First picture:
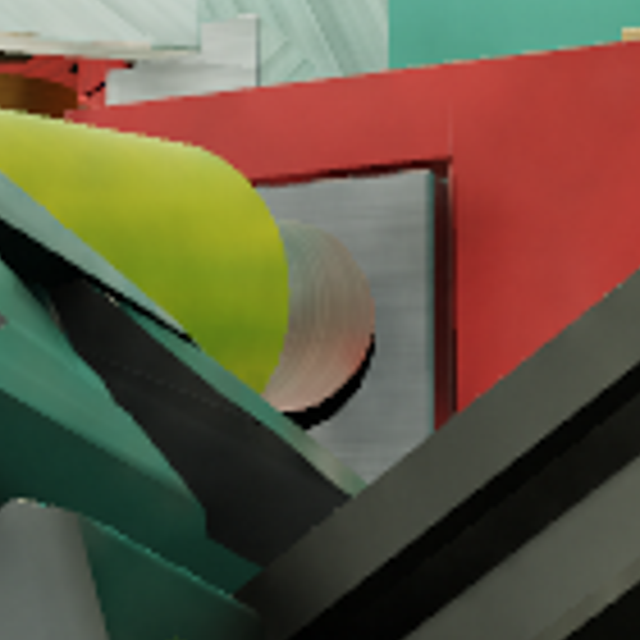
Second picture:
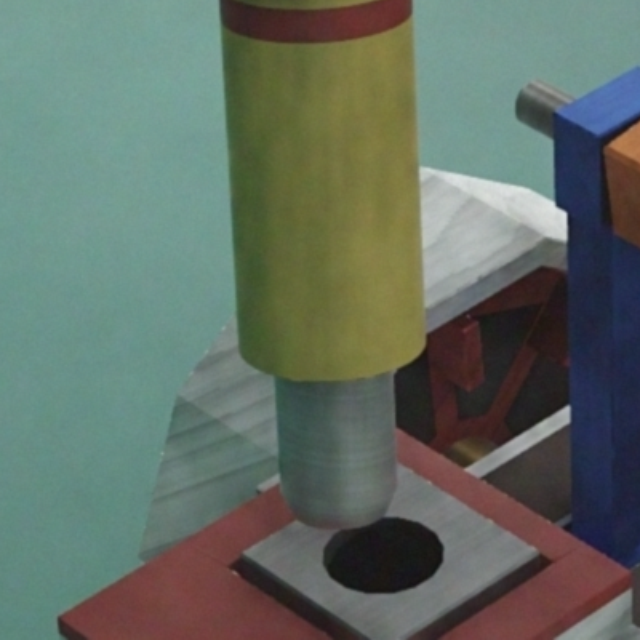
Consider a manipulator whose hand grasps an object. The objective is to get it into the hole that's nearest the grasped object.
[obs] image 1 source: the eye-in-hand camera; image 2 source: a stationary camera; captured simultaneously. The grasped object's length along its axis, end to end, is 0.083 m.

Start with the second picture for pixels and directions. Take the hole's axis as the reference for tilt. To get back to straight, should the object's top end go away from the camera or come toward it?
Toward
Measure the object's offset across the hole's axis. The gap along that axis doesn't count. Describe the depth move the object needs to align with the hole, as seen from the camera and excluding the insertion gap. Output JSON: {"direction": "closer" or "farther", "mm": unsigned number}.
{"direction": "farther", "mm": 2.8}
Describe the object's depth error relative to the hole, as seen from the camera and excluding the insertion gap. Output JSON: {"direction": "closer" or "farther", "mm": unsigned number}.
{"direction": "closer", "mm": 2.8}
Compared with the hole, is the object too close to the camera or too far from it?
Too close
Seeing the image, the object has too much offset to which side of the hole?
The left
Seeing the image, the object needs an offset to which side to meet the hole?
The right
